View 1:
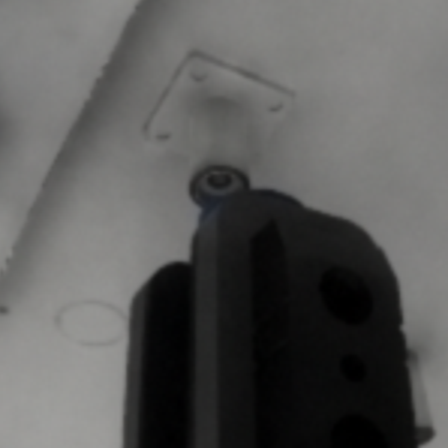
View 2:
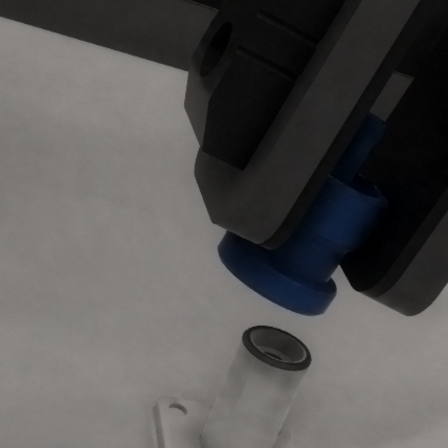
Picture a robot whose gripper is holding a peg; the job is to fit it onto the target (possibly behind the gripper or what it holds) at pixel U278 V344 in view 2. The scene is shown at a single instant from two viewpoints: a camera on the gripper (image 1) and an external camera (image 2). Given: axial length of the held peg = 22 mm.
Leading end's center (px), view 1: (253, 216)
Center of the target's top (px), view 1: (219, 191)
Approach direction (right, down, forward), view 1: [-0.09, -0.63, 0.77]
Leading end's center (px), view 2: (269, 281)
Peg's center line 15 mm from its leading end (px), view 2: (339, 171)
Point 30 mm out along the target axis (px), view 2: (380, 109)
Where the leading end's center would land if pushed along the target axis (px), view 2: (251, 324)
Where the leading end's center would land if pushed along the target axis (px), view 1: (250, 185)
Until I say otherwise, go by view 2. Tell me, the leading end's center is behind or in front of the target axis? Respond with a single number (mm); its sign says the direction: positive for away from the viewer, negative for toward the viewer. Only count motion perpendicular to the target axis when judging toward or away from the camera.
2.1
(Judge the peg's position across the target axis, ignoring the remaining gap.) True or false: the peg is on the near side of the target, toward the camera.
False
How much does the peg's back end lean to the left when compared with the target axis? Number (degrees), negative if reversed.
-9
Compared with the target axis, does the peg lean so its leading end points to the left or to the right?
Left
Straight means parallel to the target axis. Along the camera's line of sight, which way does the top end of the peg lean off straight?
Away from the camera
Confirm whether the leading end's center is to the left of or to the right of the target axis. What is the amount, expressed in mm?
3.7 mm left
